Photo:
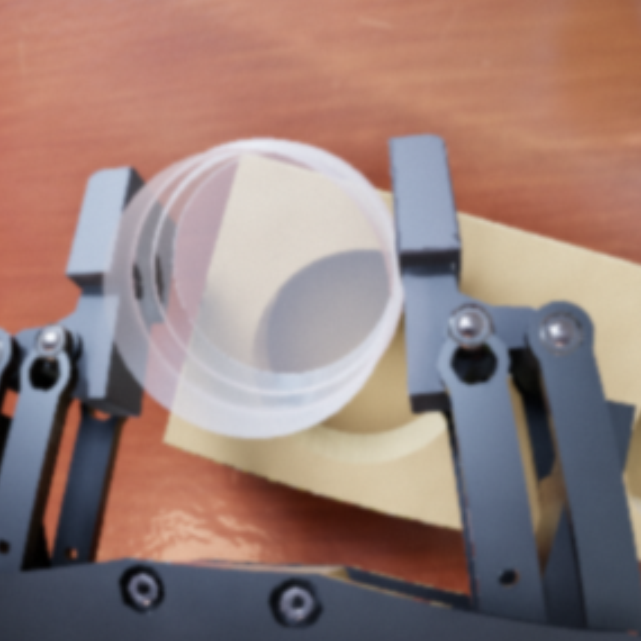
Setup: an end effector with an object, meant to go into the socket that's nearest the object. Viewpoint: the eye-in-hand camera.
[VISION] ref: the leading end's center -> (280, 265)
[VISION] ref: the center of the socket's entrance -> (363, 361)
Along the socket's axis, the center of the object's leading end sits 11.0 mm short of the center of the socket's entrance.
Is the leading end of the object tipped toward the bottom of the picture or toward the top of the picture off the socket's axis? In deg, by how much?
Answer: up, 3.9°
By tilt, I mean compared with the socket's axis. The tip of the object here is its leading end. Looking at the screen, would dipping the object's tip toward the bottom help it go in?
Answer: Yes
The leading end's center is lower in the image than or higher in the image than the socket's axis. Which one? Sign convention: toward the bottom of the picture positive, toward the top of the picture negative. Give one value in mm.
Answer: -17.3
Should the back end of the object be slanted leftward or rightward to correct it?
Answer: It should be slanted rightward.
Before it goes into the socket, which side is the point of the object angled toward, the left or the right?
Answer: It's angled toward the right.
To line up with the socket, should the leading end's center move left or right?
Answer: right
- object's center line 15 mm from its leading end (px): (257, 284)
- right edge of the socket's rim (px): (475, 360)
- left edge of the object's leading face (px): (172, 262)
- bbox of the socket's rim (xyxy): [252, 249, 474, 463]
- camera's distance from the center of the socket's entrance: 10.6 cm
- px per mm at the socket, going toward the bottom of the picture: 5.7
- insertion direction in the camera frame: [0.14, 0.04, 0.99]
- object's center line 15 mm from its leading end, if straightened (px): (263, 276)
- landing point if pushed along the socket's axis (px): (290, 259)
